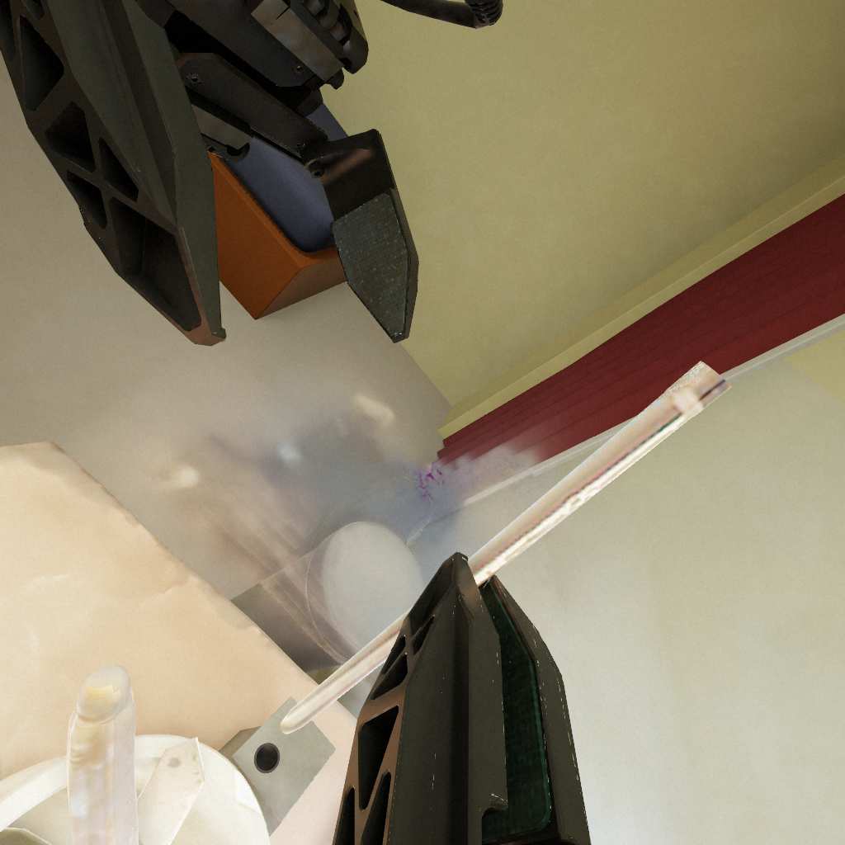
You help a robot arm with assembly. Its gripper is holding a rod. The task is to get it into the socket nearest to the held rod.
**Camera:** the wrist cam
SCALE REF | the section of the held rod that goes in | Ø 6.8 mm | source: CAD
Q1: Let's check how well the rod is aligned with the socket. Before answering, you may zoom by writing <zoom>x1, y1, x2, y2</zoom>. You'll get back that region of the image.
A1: <zoom>170, 630, 360, 820</zoom>
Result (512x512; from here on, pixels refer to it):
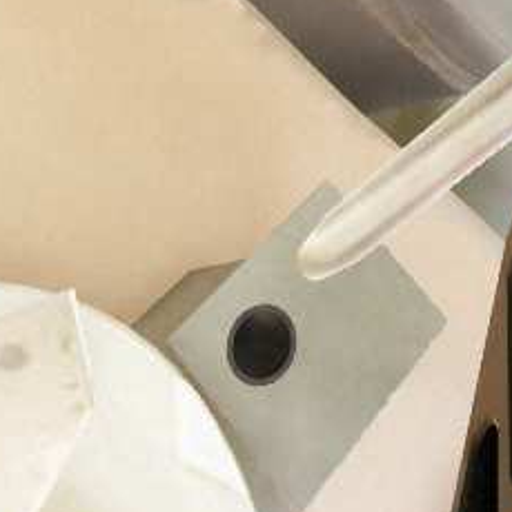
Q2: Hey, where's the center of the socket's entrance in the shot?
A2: [262, 344]
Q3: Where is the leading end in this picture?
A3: [314, 259]
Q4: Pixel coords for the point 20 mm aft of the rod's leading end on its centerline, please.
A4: [391, 196]
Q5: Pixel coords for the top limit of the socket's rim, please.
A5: [271, 311]
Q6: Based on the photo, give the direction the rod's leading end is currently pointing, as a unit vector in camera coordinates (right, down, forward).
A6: [-0.61, 0.68, 0.40]
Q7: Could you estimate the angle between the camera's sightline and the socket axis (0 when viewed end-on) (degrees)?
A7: 28°
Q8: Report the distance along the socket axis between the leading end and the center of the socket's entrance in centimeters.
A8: 3.2 cm
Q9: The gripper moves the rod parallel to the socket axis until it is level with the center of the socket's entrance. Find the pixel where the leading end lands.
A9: [230, 375]
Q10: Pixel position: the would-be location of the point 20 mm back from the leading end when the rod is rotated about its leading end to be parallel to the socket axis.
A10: [375, 176]
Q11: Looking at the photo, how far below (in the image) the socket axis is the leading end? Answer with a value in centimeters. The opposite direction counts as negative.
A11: +0.5
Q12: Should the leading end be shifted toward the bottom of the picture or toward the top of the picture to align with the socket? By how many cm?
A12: up, 0.5 cm
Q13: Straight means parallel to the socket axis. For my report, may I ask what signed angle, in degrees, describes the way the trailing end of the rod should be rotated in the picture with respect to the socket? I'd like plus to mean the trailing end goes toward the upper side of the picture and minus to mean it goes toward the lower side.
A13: +4°
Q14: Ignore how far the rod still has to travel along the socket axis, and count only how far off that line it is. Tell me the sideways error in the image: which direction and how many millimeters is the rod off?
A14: Left, 3 mm
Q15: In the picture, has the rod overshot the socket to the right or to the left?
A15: It has overshot to the left.
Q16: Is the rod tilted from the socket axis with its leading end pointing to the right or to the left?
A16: left
